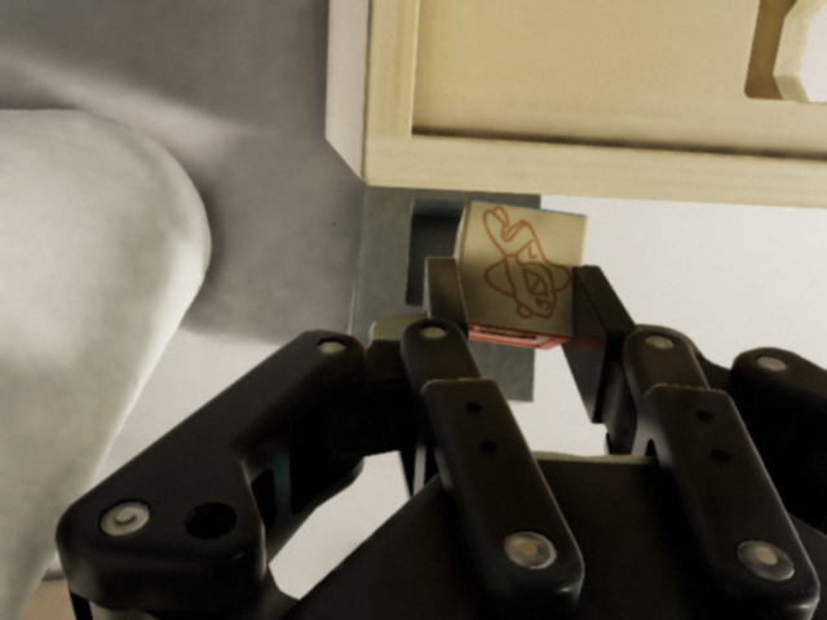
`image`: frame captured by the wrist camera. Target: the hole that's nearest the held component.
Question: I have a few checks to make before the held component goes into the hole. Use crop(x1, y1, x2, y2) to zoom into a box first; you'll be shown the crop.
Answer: crop(300, 160, 690, 550)
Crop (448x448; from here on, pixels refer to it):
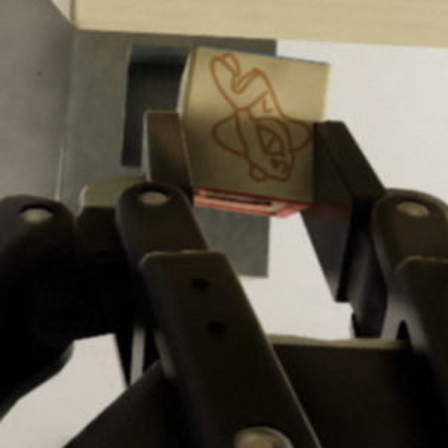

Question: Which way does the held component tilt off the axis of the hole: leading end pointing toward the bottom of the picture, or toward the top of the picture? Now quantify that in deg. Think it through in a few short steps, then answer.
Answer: Leading end at [233, 148]
20 mm back along its center line: [245, 133]
If it were straight, that would be at [246, 131]
The difference has a component of 2.1 px toward the bottom of the picture
At about 4.5 px/mm, that's 2.1 / 4.5 = 0.5 mm
Its back end leans asin(0.5 / 20) = 1° that way, so its leading end points toward the top of the picture
So: 1° up

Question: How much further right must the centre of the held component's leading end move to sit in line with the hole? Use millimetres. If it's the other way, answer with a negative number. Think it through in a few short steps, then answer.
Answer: Leading end at [233, 148], hole at [186, 108]
Gap along the axis ≈ 34.1 mm
Pushed straight in, it lands at [217, 170]
Its miss has a component of 30.0 px right
Scale that way ≈ 3.51 px/mm
Offset = 30.0 / 3.51 = 8.5 mm
So: -8.5

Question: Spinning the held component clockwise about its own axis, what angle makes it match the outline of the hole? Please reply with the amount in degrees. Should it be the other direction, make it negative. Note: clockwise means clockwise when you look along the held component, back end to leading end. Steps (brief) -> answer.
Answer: Across its leading end, its midline runs from [172, 139] to [294, 157]
Matched to the hole, that would run from [172, 144] to [295, 152]
So it's rolled about 5° clockwise
So: -5

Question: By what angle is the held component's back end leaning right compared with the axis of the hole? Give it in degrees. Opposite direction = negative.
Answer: 0

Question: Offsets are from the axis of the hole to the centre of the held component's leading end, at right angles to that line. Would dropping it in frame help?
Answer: No

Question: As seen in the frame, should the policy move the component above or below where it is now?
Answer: Above

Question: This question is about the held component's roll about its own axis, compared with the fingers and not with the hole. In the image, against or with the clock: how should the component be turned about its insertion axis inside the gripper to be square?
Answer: against the clock

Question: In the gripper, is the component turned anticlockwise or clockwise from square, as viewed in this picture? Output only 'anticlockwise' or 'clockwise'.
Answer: clockwise
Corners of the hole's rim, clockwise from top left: [128, 43], [250, 51], [245, 174], [120, 166]
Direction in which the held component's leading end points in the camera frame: [-0.01, 0.13, 0.99]
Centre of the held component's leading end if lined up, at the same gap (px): [197, 75]
